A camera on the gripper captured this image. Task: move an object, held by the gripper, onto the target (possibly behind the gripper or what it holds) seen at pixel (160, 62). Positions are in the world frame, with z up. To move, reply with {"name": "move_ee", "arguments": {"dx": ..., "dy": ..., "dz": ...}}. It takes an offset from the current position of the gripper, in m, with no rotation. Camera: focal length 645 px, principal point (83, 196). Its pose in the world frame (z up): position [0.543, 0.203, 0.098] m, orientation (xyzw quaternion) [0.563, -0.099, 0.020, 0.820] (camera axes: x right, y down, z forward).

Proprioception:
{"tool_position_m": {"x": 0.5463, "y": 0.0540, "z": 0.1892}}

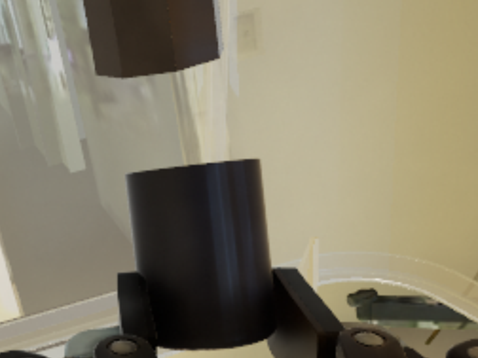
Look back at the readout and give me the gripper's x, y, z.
{"x": 0.5463, "y": 0.0540, "z": 0.1892}
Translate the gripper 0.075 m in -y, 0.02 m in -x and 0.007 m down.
{"name": "move_ee", "arguments": {"dx": -0.0200, "dy": -0.0750, "dz": -0.0070}}
